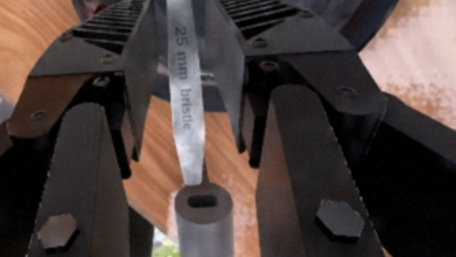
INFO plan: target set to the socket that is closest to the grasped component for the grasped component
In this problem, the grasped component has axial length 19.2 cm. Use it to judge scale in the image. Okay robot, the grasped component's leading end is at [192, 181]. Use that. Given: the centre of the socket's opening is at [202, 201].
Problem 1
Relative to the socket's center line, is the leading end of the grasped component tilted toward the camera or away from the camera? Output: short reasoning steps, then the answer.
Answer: If it were straight, the grasped component would be seen about 50° from end-on
It's seen about 48° from end-on
Its rear end leans 50 - 48 = 2° toward the camera, so its leading end points away from the camera
Answer: away
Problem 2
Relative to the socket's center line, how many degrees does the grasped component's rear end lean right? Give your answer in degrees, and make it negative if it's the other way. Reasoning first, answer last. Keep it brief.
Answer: Leading end at [192, 181]
50 mm back along its center line: [186, 96]
If it were straight, that would be at [184, 94]
The difference has a component of 1.5 px right
At about 2.18 px/mm, that's 1.5 / 2.18 = 0.7 mm
Its rear end leans asin(0.7 / 50) = 1° that way, so its leading end points left
Answer: 1
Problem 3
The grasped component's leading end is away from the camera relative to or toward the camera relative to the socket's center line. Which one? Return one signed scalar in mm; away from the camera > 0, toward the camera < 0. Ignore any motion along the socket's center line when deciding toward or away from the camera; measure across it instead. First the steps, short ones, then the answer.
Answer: Leading end at [192, 181], socket at [202, 201]
Gap along the axis ≈ 7.3 mm
Pushed straight in, it lands at [193, 191]
Its miss has a component of 9.7 px away from the camera
Scale that way ≈ 1.36 px/mm
Offset = 9.7 / 1.36 = 7.1 mm
Answer: 7.1
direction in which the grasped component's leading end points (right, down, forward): [0.11, 0.90, 0.43]
